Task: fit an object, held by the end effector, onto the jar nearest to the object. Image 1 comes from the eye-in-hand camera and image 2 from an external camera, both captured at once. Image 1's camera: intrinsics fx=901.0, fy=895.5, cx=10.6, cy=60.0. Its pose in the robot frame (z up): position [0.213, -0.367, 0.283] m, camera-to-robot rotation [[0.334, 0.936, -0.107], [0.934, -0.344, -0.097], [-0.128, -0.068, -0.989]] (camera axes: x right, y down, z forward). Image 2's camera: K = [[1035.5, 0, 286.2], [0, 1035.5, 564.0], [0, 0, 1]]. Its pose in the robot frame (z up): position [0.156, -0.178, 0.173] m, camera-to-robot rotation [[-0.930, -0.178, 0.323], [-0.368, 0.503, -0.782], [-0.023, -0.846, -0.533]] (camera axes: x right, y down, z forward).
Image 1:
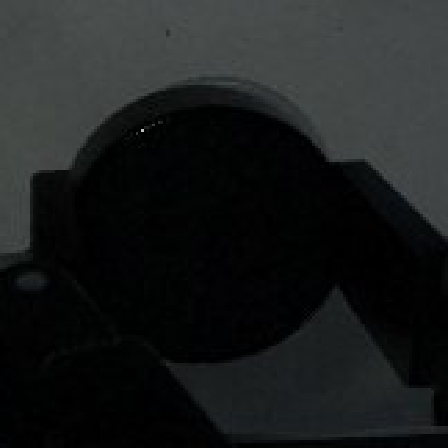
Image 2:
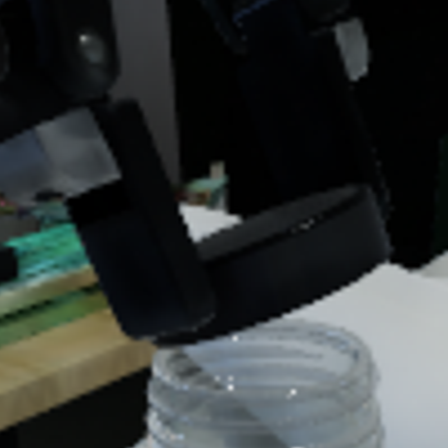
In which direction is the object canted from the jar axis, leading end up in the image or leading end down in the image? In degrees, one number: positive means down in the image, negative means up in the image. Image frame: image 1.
-19.2
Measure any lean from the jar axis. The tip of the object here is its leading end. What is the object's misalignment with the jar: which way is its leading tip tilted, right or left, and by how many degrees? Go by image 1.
Left, 6.9 degrees
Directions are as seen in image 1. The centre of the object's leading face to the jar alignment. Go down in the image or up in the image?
Up
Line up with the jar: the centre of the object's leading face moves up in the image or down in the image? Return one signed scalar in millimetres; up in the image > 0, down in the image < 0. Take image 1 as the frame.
3
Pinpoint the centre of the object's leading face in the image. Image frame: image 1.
[193, 210]
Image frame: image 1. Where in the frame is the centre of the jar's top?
[222, 190]
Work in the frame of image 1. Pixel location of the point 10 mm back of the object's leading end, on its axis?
[204, 234]
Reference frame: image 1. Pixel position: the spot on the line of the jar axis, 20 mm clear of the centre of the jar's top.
[234, 199]
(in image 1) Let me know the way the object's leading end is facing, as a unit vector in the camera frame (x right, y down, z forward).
[0.00, -0.26, 0.96]
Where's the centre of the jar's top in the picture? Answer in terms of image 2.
[261, 352]
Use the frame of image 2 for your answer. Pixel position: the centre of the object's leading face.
[270, 296]
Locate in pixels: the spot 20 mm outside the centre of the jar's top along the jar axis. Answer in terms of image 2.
[257, 248]
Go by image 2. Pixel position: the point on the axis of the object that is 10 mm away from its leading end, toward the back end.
[251, 246]
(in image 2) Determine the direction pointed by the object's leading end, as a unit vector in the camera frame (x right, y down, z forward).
[0.35, 0.85, 0.39]
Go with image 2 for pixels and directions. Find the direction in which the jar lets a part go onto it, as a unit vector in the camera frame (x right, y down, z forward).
[0.02, 0.85, 0.53]
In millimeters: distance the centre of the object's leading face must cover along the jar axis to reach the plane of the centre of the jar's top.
9 mm
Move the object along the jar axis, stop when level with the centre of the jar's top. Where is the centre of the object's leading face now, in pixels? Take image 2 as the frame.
[271, 340]
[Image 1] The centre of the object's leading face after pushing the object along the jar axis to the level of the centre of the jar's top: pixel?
[190, 206]
